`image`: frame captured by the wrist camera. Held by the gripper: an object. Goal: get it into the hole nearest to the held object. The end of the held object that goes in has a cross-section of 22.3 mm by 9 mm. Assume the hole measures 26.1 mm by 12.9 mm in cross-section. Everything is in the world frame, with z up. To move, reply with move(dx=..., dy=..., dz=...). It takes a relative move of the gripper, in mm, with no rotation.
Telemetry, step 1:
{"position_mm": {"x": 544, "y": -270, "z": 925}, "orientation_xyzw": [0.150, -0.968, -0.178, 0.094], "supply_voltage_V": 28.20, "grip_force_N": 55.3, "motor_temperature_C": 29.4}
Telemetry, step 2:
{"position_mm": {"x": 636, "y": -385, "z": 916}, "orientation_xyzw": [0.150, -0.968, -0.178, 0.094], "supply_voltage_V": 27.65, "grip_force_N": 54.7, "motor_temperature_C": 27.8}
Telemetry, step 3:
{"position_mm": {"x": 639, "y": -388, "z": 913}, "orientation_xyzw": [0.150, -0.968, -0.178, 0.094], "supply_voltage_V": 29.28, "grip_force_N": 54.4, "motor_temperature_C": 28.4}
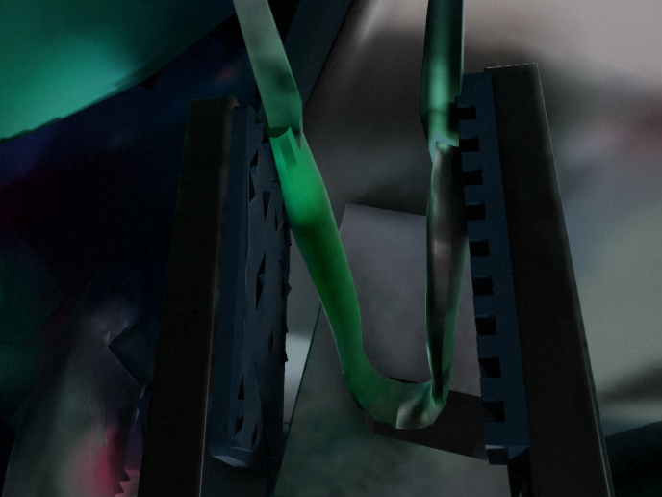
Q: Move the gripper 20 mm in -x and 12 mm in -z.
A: move(dx=-20, dy=0, dz=-12)
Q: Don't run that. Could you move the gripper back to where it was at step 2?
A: move(dx=-3, dy=3, dz=3)
